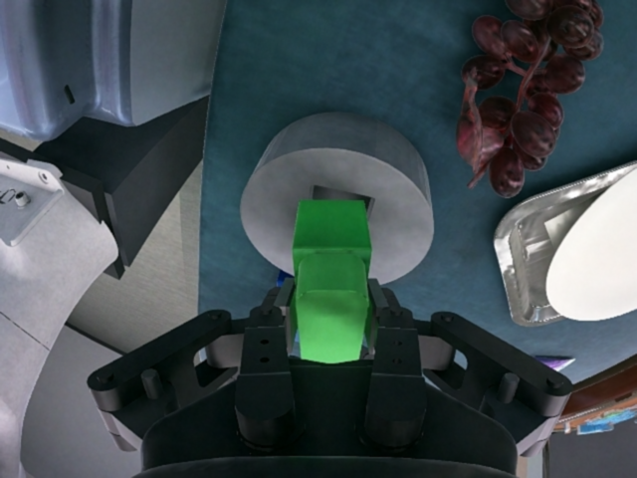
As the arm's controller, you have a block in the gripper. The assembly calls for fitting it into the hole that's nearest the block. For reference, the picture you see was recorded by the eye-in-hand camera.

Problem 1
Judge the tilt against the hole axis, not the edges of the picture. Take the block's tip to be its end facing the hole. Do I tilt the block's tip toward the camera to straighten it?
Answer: Yes.
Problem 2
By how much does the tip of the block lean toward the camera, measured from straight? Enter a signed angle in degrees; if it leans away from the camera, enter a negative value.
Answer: -10°
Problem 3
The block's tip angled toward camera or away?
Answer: away
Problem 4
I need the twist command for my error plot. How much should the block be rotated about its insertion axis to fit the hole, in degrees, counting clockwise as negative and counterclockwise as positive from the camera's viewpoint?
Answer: -8°
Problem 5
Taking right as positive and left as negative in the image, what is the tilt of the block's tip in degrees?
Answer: -8°
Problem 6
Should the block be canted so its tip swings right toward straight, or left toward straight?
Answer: Right
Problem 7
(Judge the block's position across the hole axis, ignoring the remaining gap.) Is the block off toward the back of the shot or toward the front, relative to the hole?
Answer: Toward the front
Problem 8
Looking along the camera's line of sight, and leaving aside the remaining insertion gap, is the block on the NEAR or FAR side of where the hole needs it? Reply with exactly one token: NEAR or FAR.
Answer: NEAR
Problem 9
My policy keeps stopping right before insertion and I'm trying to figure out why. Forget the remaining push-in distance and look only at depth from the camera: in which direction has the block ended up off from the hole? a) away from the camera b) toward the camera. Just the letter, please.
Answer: b
